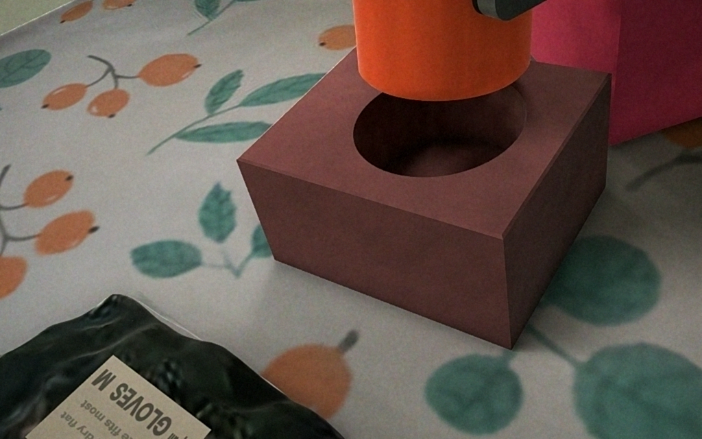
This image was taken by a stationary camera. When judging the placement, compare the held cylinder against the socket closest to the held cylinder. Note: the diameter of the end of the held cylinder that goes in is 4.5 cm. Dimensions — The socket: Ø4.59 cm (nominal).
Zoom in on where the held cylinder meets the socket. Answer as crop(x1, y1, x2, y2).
crop(240, 0, 590, 350)
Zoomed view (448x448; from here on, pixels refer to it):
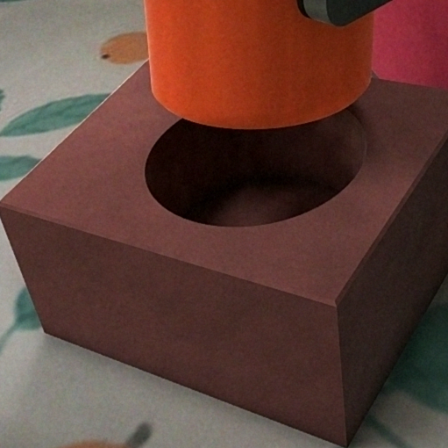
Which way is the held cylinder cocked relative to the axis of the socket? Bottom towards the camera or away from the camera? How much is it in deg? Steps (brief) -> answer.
Bottom at (260, 82)
10 mm back along its center line: (259, 35)
If it were straight, that would be at (254, 39)
The difference has a component of 3.5 px away from the camera
At about 2.52 px/mm, that's 3.5 / 2.52 = 1.4 mm
Its tail end leans asin(1.4 / 10) = 8° that way, so its bottom points towards the camera
=> 8° towards
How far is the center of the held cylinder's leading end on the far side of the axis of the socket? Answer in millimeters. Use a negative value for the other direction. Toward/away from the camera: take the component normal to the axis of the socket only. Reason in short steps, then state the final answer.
Bottom at (260, 82), socket at (253, 153)
Gap along the axis ≈ 10.2 mm
Pushed straight in, it lands at (265, 124)
Its miss has a component of 26.8 px away from the camera
Scale that way ≈ 2.78 px/mm
Offset = 26.8 / 2.78 = 9.6 mm
=> 9.6
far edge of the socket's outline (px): (246, 93)
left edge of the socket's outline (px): (142, 169)
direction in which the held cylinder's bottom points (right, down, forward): [0.08, 0.82, 0.57]
